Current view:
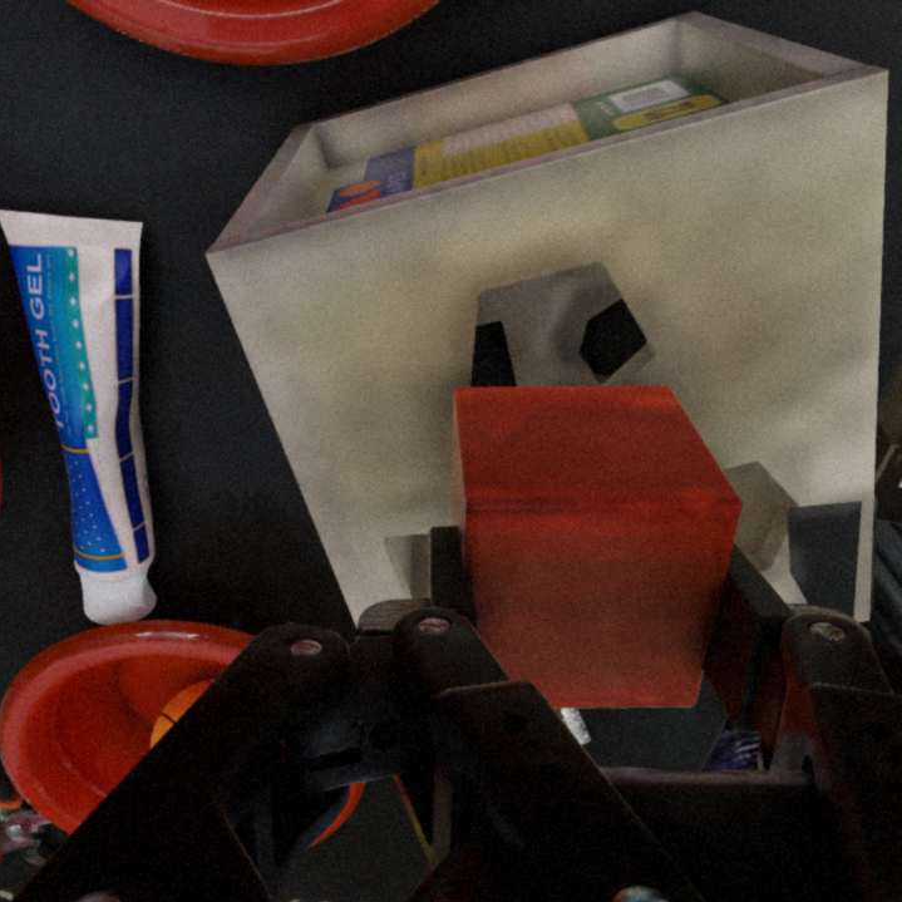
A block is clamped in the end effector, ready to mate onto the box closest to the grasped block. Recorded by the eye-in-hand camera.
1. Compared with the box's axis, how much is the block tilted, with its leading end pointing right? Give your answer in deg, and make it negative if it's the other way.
-1
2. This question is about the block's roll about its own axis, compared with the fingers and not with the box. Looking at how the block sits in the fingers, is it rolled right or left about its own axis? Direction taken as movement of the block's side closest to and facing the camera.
Left
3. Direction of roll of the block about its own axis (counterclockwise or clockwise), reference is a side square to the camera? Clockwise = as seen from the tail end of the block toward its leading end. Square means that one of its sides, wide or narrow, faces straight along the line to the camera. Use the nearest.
Clockwise
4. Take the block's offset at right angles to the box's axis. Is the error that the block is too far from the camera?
No
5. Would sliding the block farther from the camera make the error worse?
No
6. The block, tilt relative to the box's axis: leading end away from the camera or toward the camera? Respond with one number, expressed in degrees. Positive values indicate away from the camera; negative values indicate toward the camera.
1
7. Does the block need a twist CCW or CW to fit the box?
It needs a 15° twist CCW.
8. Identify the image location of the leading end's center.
x=553, y=481
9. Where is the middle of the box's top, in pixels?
x=582, y=463
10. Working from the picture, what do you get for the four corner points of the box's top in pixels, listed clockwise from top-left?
x=201, y=255, x=893, y=69, x=872, y=620, x=388, y=708
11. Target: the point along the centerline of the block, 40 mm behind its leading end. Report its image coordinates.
x=585, y=594
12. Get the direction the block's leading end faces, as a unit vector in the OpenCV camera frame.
[-0.01, -0.52, 0.85]
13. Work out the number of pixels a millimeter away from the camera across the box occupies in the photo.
3.5
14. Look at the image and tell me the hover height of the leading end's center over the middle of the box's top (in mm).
14.5 mm
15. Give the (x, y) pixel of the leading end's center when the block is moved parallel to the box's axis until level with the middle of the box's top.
x=545, y=447
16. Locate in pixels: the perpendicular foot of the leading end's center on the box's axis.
x=592, y=496
